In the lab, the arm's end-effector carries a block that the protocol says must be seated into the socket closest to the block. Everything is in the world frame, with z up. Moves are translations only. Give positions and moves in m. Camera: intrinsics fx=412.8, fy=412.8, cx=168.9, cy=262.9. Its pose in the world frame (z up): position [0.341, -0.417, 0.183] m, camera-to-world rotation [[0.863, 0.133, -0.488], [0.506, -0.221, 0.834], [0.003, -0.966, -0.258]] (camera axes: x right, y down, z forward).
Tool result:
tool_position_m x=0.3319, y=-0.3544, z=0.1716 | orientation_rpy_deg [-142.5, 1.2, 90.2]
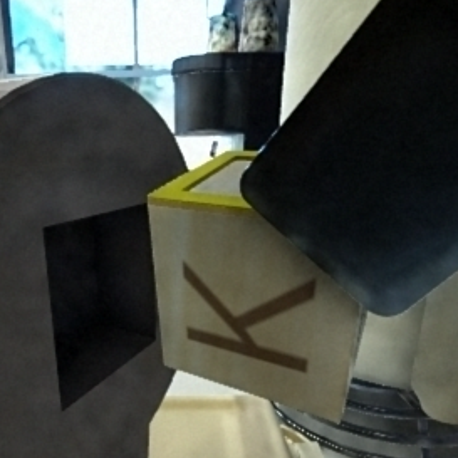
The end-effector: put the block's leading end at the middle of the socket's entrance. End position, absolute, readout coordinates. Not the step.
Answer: x=0.3159, y=-0.3594, z=0.1618
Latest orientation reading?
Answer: [-142.5, 1.2, 90.2]
